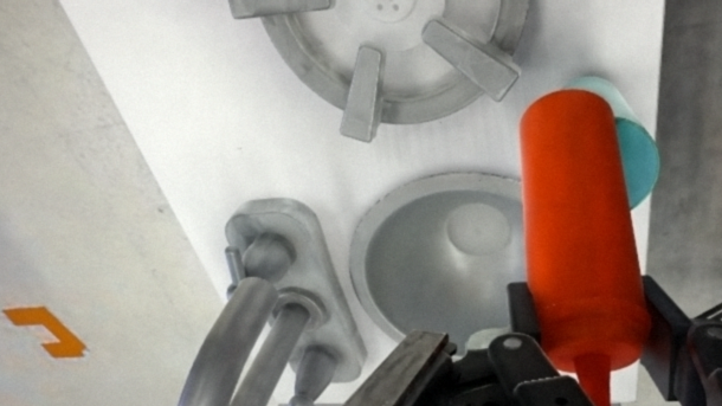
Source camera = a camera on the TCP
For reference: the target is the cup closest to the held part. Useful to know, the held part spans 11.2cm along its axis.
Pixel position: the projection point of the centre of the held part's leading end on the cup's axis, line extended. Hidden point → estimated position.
[601, 184]
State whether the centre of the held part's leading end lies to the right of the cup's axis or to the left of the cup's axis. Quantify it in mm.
Left, 9.2 mm
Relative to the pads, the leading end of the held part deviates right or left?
Right
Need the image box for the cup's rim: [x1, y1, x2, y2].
[542, 119, 656, 218]
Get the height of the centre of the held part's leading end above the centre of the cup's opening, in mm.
10.7 mm
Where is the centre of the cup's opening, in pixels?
[598, 172]
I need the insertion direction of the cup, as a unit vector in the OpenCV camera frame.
[0.12, -0.59, 0.80]
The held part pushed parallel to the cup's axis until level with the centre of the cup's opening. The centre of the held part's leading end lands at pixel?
[564, 113]
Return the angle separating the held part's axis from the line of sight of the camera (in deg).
44 degrees
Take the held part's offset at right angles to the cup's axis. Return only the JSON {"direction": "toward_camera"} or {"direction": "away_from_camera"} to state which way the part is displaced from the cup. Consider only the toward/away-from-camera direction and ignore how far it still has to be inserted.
{"direction": "toward_camera"}
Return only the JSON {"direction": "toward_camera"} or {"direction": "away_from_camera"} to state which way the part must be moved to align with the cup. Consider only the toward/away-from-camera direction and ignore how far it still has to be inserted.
{"direction": "away_from_camera"}
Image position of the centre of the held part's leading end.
[565, 124]
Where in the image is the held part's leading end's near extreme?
[557, 88]
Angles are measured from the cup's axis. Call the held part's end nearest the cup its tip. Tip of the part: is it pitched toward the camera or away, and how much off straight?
Toward, 21°
